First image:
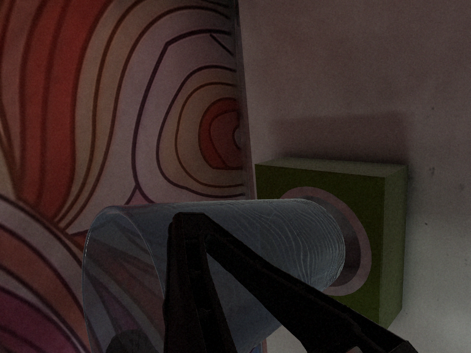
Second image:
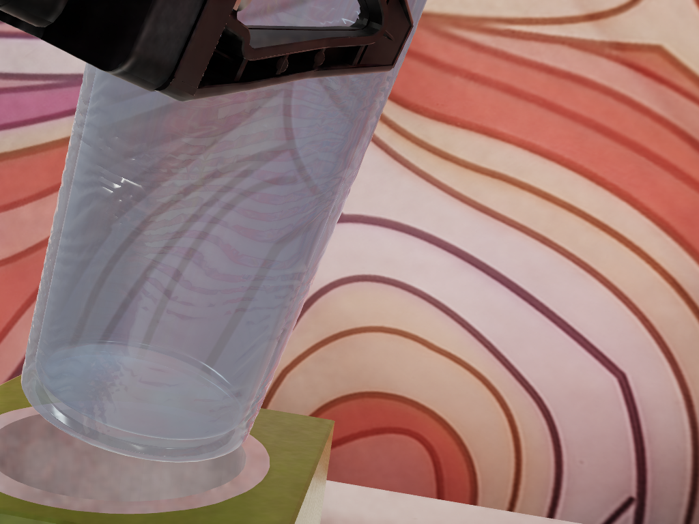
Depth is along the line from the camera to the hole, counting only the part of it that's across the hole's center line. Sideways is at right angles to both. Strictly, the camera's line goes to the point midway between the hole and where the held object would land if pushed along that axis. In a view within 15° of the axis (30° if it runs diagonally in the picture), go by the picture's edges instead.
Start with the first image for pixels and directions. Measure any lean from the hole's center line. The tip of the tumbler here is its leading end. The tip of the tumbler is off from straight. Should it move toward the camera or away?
toward

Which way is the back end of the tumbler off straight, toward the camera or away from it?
Toward the camera, by 11°.

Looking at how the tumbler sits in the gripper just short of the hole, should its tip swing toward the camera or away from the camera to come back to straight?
Its tip should swing 11° toward the camera.

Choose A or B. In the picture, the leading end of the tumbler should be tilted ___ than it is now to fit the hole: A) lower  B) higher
B

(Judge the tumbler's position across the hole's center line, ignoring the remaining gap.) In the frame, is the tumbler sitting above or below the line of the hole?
Above

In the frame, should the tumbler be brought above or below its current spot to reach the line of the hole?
Below

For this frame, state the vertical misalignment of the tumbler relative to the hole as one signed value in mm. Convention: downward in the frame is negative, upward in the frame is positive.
+3.5 mm
